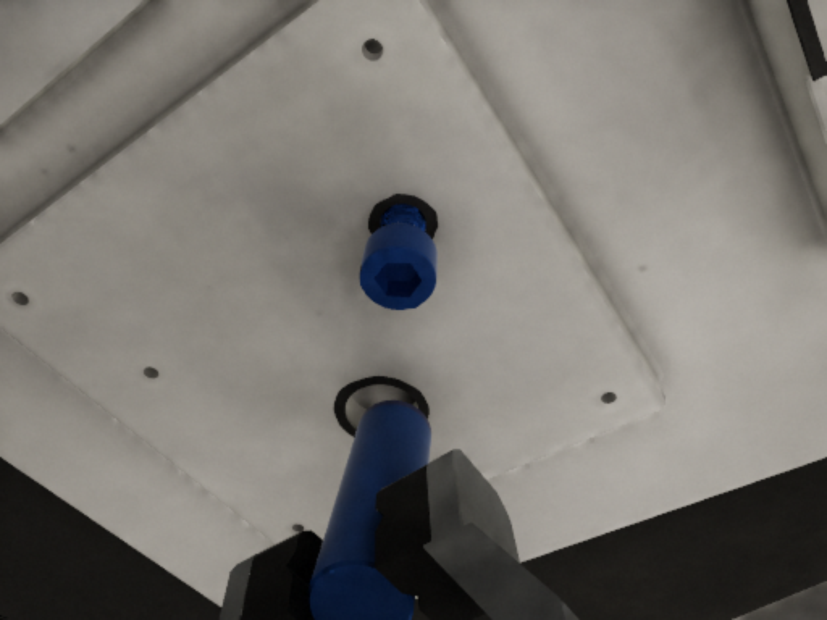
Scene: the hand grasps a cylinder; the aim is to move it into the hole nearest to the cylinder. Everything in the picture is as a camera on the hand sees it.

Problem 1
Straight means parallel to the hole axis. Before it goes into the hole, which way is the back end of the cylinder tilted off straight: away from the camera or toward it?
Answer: The back end is tilted 16° toward the camera.
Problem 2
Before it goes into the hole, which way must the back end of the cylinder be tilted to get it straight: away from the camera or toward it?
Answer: The back end must be tilted 16° away from the camera.
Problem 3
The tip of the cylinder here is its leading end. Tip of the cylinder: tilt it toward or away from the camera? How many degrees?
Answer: Toward, 16°
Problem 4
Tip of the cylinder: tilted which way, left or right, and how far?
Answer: 4° to the right
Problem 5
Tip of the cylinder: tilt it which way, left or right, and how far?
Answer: 4° to the left
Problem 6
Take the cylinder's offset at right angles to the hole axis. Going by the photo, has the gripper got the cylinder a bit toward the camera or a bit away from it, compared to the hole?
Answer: A bit toward the camera, 3.4 mm.
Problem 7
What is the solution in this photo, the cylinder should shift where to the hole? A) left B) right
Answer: A
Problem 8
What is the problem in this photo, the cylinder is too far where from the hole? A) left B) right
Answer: B
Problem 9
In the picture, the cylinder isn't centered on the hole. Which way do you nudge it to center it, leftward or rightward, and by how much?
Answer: Leftward, 3.2 mm
